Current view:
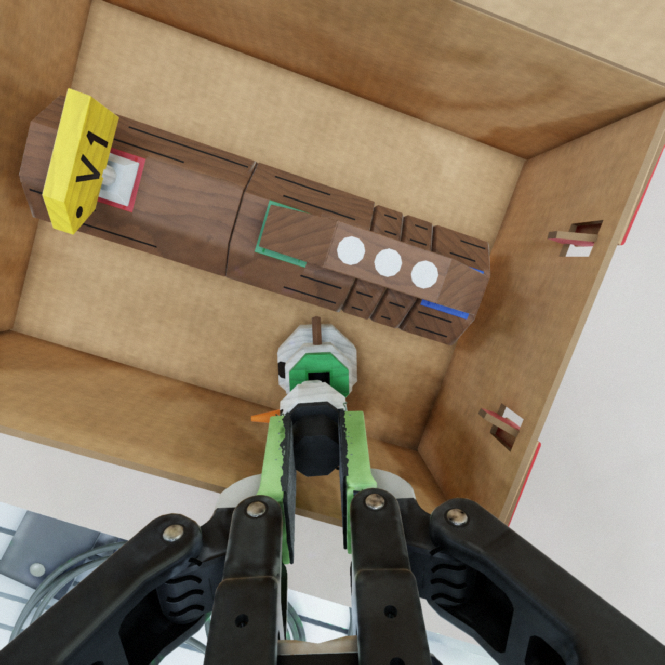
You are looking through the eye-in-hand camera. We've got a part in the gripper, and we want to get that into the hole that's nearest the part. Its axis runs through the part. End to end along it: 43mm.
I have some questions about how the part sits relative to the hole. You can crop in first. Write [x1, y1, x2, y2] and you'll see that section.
[250, 340, 350, 440]
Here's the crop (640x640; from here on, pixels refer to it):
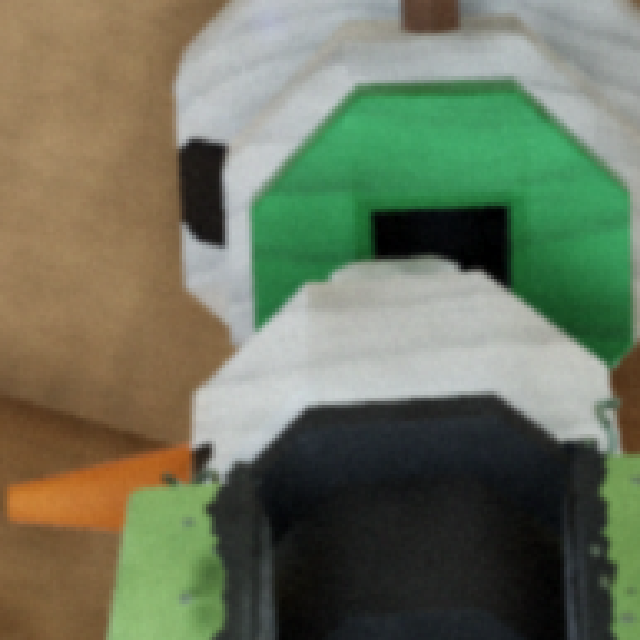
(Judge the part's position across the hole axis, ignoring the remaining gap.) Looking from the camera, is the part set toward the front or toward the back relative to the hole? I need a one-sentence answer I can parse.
It is set toward the front.
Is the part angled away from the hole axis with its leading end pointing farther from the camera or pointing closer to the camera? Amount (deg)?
Closer, 17 deg
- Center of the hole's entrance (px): (443, 279)
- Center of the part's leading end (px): (396, 294)
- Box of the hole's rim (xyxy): [361, 199, 523, 359]
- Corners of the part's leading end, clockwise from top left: (340, 253), (446, 246), (451, 335), (347, 342)
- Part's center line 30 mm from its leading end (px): (413, 588)
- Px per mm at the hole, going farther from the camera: 14.8
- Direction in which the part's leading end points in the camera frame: [-0.07, -0.44, 0.90]
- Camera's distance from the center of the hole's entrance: 19.9 cm
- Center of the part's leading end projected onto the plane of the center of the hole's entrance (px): (395, 273)
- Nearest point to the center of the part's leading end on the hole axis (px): (445, 301)
